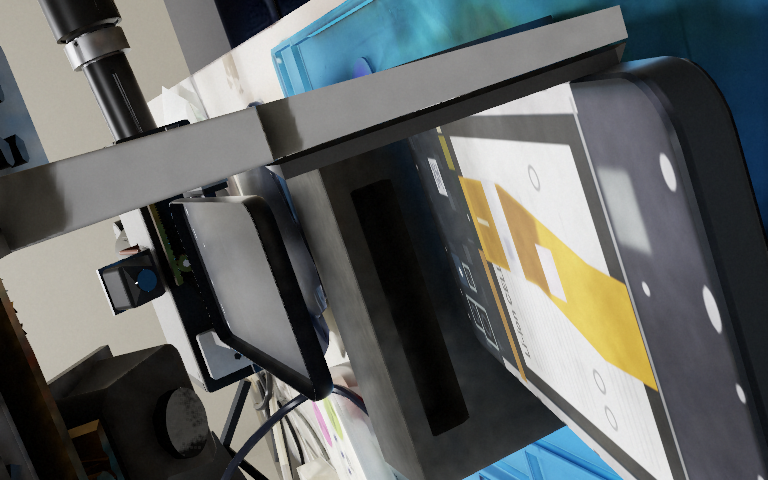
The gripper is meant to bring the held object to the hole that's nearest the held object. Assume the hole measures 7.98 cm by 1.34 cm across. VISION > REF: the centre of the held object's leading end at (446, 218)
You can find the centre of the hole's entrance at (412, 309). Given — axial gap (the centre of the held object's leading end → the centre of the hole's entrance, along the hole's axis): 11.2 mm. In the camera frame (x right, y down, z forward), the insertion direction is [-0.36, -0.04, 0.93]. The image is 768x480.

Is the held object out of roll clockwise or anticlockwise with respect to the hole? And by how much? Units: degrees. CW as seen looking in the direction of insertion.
anticlockwise, 1.2°
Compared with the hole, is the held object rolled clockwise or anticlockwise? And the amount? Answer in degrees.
anticlockwise, 1.2°
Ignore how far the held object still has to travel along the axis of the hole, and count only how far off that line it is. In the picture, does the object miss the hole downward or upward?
It misses upward in the picture.
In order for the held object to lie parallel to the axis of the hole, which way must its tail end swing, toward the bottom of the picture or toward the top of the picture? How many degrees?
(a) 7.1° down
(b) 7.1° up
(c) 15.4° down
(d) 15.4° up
b
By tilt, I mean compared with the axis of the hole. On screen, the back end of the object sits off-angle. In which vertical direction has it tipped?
Down
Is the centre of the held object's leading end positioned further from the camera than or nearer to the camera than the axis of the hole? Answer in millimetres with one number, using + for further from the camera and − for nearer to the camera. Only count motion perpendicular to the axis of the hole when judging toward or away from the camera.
1.1
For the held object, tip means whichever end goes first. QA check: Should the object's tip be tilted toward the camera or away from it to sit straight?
The tip should be tilted 11.1° toward the camera.
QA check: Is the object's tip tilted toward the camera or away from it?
The tip is tilted 11.1° away from the camera.
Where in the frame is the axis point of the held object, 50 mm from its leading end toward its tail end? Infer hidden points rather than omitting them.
(493, 242)
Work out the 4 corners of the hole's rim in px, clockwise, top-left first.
(349, 191), (389, 176), (470, 419), (433, 437)
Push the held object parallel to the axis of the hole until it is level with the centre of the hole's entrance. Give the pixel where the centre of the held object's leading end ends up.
(430, 218)
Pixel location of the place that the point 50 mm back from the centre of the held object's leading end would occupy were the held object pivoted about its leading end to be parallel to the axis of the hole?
(535, 223)
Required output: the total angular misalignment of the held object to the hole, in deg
13.2°
